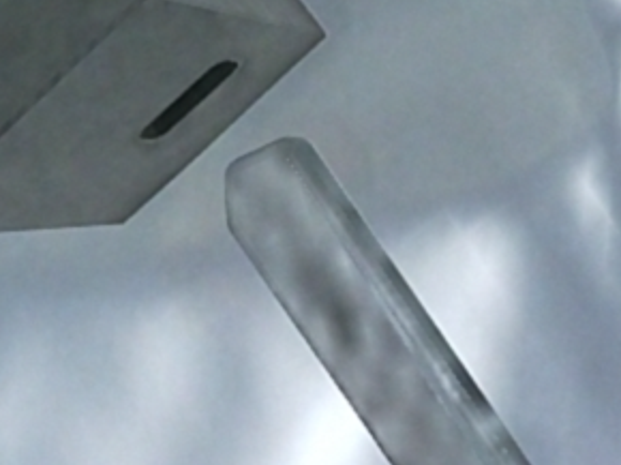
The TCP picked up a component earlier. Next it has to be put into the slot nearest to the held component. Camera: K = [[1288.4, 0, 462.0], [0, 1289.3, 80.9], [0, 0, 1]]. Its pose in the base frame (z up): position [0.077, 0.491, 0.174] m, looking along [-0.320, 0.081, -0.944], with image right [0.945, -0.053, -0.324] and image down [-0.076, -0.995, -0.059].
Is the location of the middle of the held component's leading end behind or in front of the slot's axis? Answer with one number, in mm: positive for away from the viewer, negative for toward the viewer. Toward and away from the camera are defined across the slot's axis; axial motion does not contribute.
-1.8
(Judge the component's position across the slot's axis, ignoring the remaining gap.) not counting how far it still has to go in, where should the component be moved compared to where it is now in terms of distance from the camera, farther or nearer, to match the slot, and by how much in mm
farther, 1.8 mm
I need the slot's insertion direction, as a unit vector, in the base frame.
[-0.58, 0.81, 0.00]
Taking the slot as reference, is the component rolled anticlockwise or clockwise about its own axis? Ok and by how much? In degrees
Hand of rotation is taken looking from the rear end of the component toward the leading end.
6° anticlockwise
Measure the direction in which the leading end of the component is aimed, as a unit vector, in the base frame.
[-0.57, 0.82, 0.02]
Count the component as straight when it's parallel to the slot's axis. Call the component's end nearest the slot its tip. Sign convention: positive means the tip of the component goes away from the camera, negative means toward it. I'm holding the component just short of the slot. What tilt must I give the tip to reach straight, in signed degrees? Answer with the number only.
2
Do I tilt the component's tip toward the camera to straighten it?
No.
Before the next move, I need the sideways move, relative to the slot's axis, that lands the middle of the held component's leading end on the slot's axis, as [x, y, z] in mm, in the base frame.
[-2.0, -1.4, -0.9]
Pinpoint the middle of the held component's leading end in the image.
(244, 153)
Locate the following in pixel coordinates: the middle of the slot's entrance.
(188, 100)
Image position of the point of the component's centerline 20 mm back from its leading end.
(329, 275)
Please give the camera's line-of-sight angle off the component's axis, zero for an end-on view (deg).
74
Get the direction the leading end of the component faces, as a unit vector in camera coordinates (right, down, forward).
[-0.59, -0.78, 0.23]
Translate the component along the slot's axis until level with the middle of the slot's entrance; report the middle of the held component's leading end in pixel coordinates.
(198, 88)
